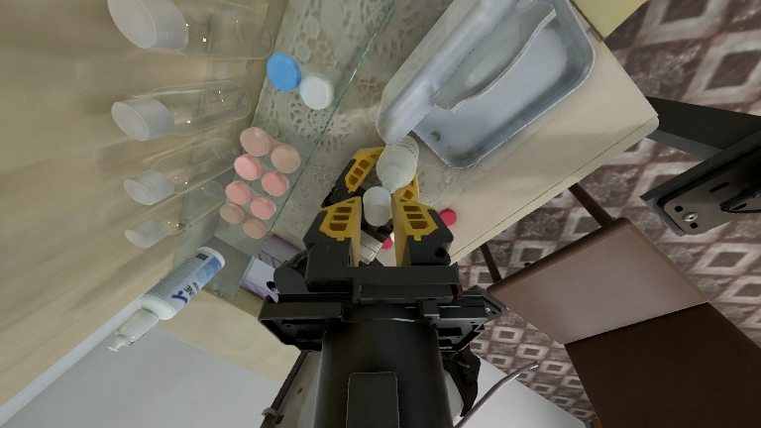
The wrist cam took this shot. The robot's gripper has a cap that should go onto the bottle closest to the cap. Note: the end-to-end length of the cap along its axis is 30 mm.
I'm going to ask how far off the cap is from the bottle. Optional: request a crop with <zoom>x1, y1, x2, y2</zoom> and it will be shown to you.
<zoom>340, 150, 440, 250</zoom>
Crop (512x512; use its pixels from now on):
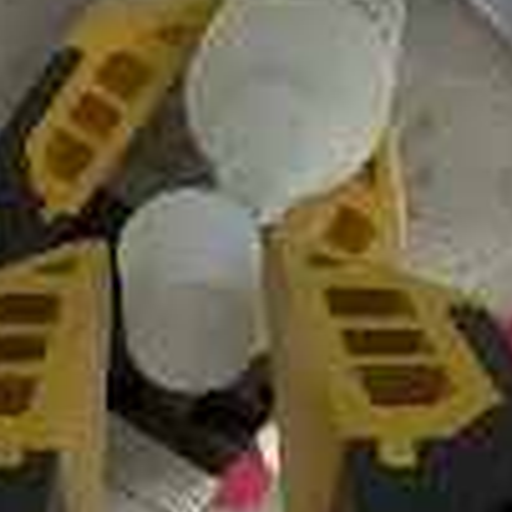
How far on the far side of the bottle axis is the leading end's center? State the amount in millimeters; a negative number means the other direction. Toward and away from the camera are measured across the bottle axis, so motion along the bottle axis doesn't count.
4.0
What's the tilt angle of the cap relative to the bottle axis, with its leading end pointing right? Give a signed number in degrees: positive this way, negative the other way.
-10
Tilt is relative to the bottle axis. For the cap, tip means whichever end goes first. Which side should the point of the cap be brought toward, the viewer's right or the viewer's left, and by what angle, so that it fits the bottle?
The viewer's right, 10°
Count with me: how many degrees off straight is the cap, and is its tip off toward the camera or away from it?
9 degrees, away from the camera.
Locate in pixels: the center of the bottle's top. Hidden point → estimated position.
(247, 212)
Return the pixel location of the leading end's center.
(189, 254)
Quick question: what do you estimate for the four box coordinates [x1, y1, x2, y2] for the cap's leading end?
[118, 188, 260, 317]
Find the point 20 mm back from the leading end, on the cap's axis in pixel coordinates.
(191, 307)
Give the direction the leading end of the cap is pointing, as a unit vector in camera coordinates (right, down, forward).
[-0.03, -0.48, 0.88]
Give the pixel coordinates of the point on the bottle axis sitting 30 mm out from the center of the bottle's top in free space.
(219, 301)
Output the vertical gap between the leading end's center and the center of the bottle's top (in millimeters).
13.7
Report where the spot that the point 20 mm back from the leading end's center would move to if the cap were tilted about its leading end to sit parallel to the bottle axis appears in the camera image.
(165, 318)
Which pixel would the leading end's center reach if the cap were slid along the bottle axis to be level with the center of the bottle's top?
(203, 217)
